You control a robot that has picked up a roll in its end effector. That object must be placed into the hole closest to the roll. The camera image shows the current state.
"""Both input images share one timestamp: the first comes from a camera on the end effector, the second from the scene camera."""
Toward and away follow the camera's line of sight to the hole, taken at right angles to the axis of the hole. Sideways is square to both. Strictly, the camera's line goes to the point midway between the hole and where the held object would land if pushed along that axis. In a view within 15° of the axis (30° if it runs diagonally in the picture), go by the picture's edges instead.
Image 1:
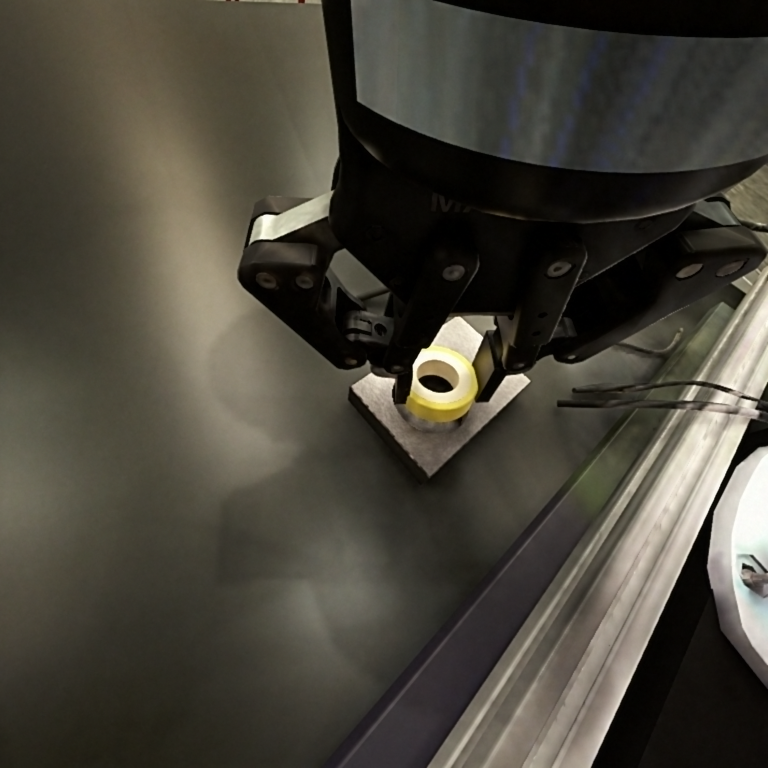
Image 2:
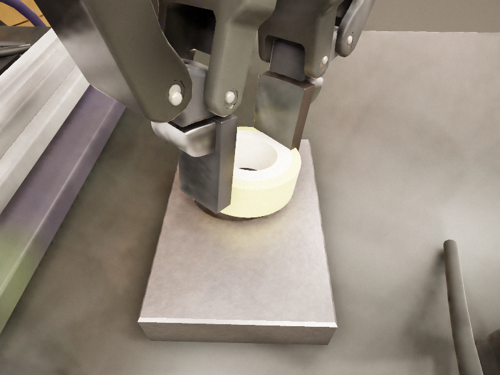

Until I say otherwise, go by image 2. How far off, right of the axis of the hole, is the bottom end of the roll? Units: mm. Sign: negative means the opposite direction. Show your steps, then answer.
Lower end at (245, 183), hole at (241, 183)
Gap along the axis ≈ 3.3 mm
Pushed straight in, it lands at (245, 188)
Its miss has a component of 3.9 px right
Scale that way ≈ 2.24 px/mm
Offset = 3.9 / 2.24 = 1.7 mm
So: 1.7
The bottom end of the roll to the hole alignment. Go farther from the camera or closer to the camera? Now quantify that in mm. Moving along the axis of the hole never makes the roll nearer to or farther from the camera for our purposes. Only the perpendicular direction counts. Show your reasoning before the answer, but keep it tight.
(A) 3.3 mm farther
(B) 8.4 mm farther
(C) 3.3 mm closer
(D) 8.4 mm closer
Image 2: lower end at (245, 183), hole at (241, 183)
Image 1: lower end at (434, 390), hole at (430, 398)
Let g be the gap along the axis, d the offset away from image 2's camera, and s the offset to the right in image 2
s ≈ 1.7 mm
In image 2 it looks -0.2 mm out along the axis: 0.69 g + 0.73 d - 0.01 s = -0.2
In image 1 it looks 4.8 mm out along the axis: 0.52 g - 0.84 d + 0.18 s = 4.8
Solving: g = 3.3 mm, d = -3.3 mm
So: A
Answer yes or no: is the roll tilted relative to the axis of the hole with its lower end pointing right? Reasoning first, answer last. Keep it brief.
Lower end at (245, 183)
10 mm back along its center line: (248, 166)
If it were straight, that would be at (244, 166)
The difference has a component of 3.3 px right
At about 2.41 px/mm, that's 3.3 / 2.41 = 1.4 mm
Its tail end leans asin(1.4 / 10) = 8° that way, so its lower end points left
So: no
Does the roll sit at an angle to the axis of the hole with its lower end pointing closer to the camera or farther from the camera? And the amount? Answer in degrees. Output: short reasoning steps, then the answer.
If it were straight, the roll would be seen about 43° from end-on
It's seen about 47° from end-on
Its tail end leans 47 - 43 = 4° farther from the camera, so its lower end points closer to the camera
So: 4° closer
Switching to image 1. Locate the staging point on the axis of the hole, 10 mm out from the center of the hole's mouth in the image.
(436, 390)
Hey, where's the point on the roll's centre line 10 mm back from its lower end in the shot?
(437, 380)
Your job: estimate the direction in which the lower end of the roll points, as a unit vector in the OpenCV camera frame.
[-0.02, 0.53, 0.85]
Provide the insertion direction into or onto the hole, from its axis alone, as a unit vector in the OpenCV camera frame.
[-0.16, 0.47, 0.87]
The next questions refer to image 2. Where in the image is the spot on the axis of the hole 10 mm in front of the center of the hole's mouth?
(240, 167)
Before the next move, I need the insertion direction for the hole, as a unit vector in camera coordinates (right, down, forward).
[0.00, 0.68, 0.74]
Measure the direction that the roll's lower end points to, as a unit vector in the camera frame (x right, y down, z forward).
[-0.13, 0.71, 0.69]
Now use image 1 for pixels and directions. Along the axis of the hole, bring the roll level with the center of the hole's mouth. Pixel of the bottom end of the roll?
(432, 393)
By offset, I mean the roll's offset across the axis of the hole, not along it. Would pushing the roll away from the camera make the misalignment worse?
Yes
